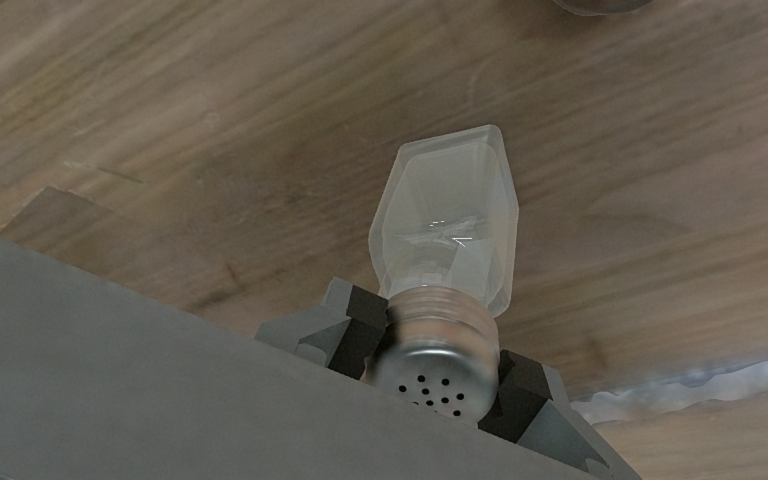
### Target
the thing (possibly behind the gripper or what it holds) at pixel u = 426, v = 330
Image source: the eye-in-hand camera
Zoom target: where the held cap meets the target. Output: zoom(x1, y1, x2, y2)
zoom(340, 240, 580, 480)
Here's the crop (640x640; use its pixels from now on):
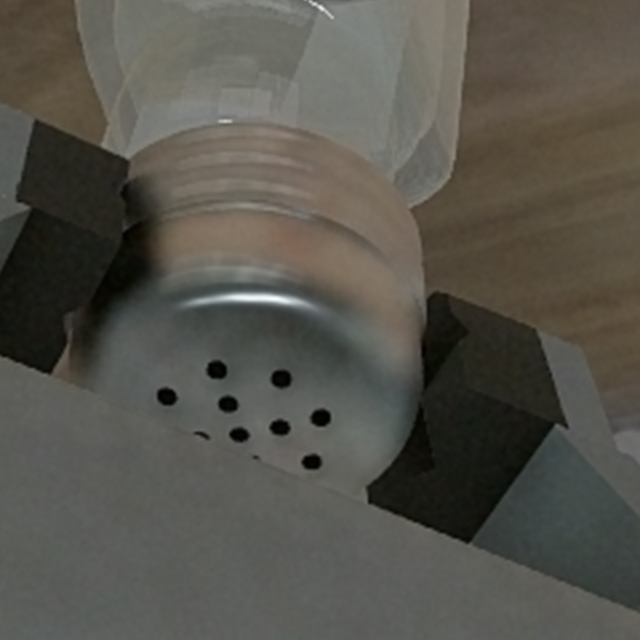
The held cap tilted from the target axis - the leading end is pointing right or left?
left
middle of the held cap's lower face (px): (250, 259)
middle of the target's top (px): (231, 241)
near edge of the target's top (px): (256, 118)
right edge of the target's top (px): (384, 275)
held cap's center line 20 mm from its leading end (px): (241, 413)
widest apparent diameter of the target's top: 308 px
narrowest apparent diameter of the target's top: 234 px
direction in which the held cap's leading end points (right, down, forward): [0.11, -0.52, 0.85]
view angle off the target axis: 40 deg
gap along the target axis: 2.0 mm
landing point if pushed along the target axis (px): (253, 245)
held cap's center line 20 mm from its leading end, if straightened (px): (220, 409)
